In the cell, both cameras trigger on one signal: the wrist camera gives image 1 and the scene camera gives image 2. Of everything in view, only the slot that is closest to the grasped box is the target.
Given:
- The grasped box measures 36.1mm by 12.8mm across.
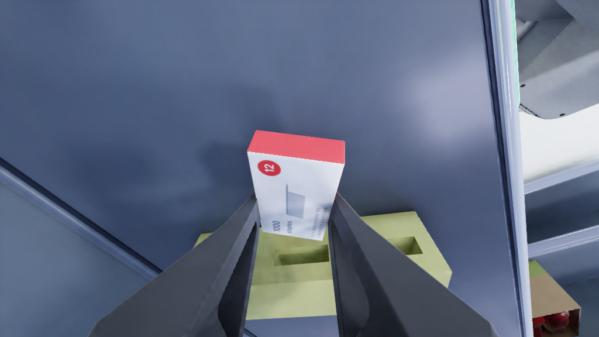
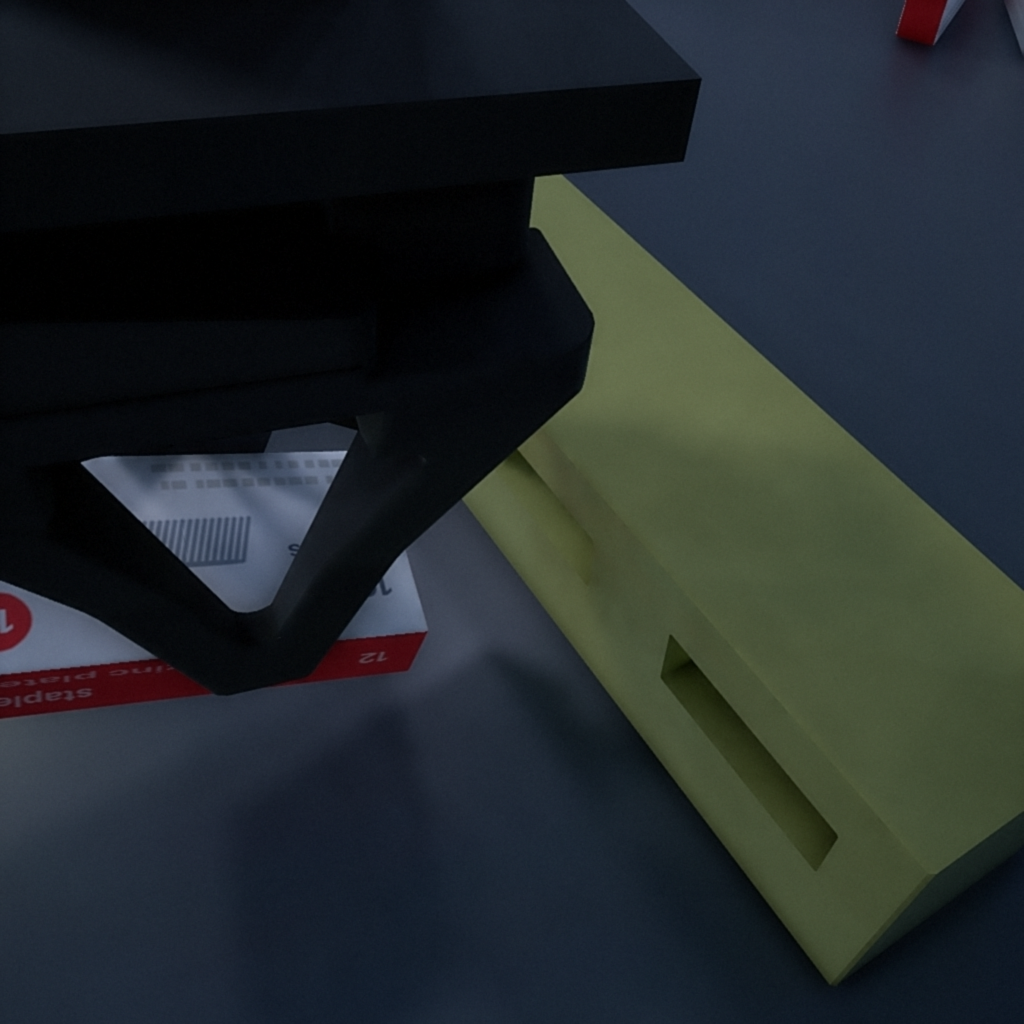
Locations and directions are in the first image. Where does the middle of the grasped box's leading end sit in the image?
(293, 226)
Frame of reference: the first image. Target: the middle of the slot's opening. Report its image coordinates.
(301, 255)
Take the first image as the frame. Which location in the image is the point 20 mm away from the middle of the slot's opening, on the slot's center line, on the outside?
(296, 234)
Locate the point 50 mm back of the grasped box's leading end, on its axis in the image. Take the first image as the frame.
(296, 174)
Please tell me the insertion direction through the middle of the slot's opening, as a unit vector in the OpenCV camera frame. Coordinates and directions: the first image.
[0.18, 0.85, 0.50]
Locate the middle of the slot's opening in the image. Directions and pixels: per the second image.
(531, 492)
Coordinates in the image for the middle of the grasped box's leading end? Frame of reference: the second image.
(393, 557)
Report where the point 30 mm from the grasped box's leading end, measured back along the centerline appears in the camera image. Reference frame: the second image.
(207, 570)
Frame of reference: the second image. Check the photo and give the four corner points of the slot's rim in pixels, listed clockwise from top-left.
(477, 400), (593, 540), (588, 588), (479, 451)
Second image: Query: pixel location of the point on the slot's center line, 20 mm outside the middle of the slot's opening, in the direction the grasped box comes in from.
(431, 540)
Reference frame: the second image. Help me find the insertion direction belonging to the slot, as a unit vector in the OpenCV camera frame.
[0.85, -0.41, 0.33]
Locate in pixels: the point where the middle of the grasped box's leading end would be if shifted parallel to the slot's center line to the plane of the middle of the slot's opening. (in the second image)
(531, 491)
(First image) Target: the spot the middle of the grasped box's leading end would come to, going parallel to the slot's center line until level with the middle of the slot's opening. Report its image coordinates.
(301, 255)
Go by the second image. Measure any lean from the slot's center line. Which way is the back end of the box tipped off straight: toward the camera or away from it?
The back end is tipped toward the camera.
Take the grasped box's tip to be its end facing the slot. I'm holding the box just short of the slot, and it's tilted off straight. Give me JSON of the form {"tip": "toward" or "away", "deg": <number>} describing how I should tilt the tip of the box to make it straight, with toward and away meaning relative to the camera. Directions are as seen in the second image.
{"tip": "toward", "deg": 8}
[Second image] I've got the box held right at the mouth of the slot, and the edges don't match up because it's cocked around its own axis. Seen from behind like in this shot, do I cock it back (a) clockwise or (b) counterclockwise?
b
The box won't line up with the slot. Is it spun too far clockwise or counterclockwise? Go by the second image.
It's spun 7° too far clockwise.
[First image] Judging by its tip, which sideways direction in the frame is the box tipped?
Left
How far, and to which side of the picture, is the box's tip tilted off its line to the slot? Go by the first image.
8° to the left
